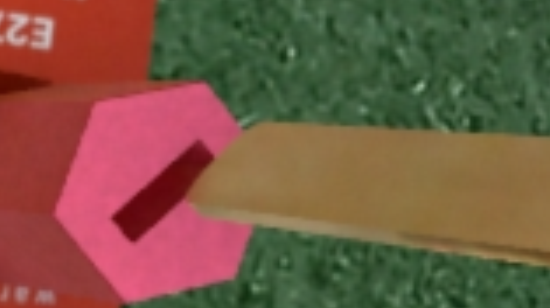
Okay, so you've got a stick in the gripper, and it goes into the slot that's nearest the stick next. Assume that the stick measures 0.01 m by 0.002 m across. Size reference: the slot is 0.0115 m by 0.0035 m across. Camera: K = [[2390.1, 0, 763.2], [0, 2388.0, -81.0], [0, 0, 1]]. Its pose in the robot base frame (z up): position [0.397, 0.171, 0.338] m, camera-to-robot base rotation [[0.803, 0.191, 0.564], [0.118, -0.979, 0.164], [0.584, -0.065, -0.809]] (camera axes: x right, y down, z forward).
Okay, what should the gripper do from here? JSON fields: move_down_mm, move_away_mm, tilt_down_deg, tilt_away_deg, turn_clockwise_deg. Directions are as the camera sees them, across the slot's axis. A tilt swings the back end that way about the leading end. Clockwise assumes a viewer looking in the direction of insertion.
{"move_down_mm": 2.4, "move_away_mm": 1.8, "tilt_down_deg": -1, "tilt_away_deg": 1, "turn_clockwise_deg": 6}
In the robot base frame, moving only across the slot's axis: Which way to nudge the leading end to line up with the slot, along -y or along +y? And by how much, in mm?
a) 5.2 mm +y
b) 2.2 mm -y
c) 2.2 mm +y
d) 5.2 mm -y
b
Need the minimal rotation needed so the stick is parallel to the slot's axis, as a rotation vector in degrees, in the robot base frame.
[-1, 1, 0]
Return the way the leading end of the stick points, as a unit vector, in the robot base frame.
[0.01, 0.02, -1.00]
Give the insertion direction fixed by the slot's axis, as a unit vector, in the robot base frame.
[0.00, 0.00, -1.00]
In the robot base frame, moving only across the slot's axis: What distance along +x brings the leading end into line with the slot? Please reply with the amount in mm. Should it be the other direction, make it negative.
1.9
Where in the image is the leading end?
(220, 168)
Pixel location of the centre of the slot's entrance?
(166, 190)
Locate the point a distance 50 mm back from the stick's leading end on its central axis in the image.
(483, 194)
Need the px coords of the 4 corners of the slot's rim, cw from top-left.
(109, 217), (199, 137), (221, 165), (132, 245)
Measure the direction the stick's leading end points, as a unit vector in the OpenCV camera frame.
[-0.57, 0.05, 0.82]
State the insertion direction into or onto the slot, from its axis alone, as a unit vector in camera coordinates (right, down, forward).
[-0.58, 0.07, 0.81]
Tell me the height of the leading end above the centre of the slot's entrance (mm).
16.6 mm
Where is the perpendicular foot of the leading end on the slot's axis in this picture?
(236, 195)
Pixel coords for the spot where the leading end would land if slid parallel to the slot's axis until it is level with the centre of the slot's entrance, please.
(150, 165)
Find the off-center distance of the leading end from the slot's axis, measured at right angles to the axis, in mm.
3.0 mm
